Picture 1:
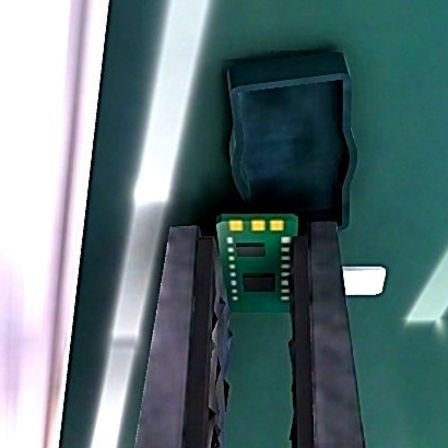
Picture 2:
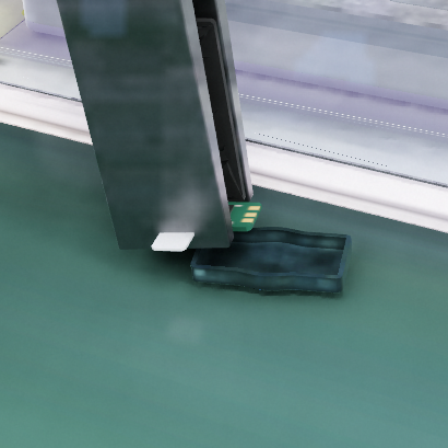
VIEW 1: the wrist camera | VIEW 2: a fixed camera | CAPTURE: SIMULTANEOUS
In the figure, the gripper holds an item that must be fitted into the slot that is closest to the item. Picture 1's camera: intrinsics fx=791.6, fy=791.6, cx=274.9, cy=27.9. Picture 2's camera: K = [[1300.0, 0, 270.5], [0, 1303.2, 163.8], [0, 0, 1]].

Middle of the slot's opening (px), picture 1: [294, 165]
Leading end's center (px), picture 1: [259, 263]
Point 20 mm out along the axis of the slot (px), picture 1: [321, 299]
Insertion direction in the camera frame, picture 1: [-0.14, -0.65, 0.75]
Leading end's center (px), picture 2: [195, 218]
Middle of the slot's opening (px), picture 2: [271, 251]
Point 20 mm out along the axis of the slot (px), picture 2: [265, 176]
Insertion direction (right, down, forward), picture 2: [0.06, 0.82, 0.58]
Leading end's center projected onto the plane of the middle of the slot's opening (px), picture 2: [196, 227]
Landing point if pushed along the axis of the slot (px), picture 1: [257, 249]
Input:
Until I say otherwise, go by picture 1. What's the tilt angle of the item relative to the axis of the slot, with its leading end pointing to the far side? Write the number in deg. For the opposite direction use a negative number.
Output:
-5
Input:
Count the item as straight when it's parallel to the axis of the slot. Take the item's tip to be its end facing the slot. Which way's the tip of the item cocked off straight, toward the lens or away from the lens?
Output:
Toward
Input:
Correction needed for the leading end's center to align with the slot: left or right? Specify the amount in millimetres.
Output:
7.3 mm right
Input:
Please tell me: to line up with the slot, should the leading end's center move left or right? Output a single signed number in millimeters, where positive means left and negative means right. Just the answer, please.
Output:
-7.3
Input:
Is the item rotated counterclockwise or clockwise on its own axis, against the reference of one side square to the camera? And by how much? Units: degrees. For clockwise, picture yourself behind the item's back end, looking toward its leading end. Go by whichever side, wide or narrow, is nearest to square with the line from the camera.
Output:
1° counterclockwise
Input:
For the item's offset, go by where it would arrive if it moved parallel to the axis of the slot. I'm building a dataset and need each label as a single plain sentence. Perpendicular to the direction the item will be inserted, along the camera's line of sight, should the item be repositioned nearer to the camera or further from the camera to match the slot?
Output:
It should be repositioned nearer to the camera.
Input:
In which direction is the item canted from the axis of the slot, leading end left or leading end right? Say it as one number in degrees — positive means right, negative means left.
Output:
+8
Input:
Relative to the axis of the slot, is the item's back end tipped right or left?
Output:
Left
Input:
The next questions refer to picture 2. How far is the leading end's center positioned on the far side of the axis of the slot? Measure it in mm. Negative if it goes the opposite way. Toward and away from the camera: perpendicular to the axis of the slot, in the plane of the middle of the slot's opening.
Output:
+11.3
